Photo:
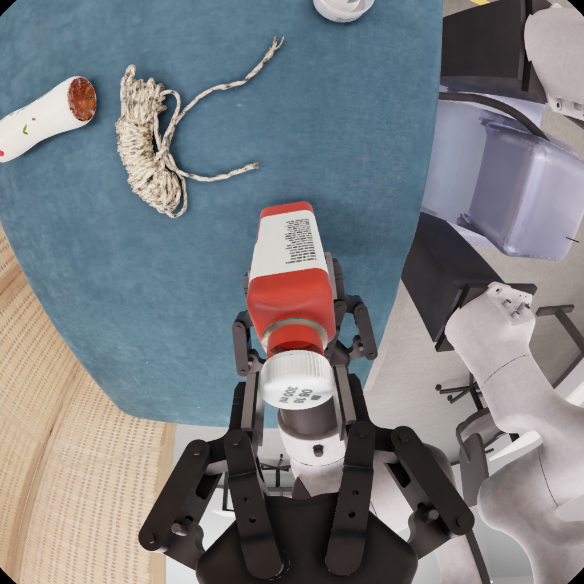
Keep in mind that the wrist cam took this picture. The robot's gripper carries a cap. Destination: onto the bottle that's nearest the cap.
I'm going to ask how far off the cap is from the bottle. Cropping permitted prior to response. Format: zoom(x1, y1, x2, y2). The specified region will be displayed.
zoom(250, 310, 370, 430)
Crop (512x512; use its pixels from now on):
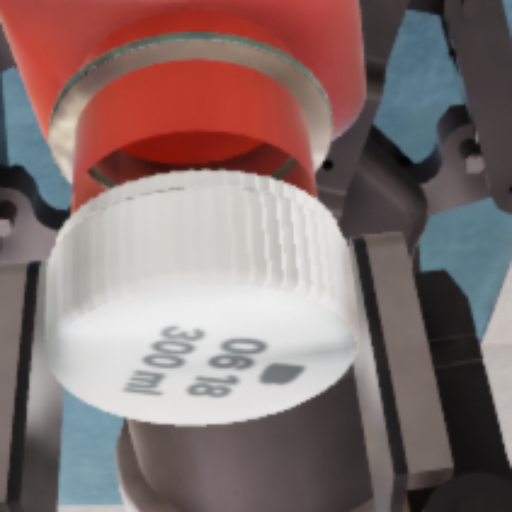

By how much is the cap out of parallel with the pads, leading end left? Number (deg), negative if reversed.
0

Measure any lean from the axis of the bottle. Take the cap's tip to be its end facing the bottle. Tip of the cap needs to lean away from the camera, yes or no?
Yes

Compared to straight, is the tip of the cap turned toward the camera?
Yes

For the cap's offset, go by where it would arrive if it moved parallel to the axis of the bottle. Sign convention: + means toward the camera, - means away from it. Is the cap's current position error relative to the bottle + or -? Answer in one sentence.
The error is +.
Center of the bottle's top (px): (191, 141)
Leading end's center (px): (198, 252)
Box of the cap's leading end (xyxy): [54, 168, 340, 322]
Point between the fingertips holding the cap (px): (202, 322)
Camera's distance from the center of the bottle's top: 17.7 cm
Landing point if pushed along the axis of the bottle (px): (192, 132)
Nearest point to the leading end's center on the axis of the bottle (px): (197, 261)
